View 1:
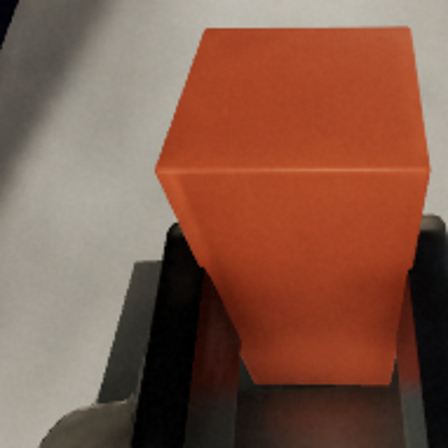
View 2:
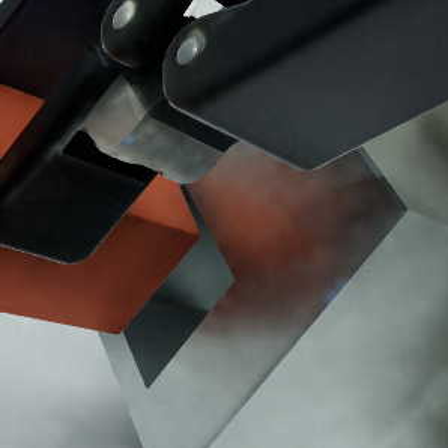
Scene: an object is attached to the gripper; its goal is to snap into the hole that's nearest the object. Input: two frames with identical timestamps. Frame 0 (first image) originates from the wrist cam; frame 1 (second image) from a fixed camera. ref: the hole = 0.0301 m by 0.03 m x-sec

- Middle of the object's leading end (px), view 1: (324, 324)
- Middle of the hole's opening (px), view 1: (269, 328)
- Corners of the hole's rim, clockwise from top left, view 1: (213, 278), (332, 273), (335, 387), (196, 392)
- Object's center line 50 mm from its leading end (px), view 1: (307, 149)
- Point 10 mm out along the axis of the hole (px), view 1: (262, 305)
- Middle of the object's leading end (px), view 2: (140, 237)
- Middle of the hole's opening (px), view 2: (165, 283)
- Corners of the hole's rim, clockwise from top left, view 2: (183, 182), (235, 279), (147, 390), (104, 287)
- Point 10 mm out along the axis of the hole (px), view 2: (122, 272)
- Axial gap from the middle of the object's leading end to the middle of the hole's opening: 2 mm
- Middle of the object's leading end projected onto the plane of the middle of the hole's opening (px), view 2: (148, 240)
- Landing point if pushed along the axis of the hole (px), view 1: (324, 328)

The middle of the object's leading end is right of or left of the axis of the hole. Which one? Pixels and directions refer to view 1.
Right

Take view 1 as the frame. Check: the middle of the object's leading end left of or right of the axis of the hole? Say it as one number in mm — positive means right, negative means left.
12

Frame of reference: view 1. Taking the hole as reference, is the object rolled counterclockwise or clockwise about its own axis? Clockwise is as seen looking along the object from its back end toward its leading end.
Clockwise

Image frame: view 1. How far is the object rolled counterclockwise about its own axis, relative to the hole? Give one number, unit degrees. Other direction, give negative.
-2.9

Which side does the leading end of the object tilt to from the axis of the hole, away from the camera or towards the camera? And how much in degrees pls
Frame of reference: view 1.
Away, 0.3°

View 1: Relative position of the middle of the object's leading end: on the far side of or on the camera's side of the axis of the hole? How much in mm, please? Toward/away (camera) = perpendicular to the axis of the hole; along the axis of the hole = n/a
Camera's side, 3 mm

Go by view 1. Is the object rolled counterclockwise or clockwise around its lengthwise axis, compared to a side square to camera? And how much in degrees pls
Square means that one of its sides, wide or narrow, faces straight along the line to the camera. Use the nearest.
Clockwise, 7.0°
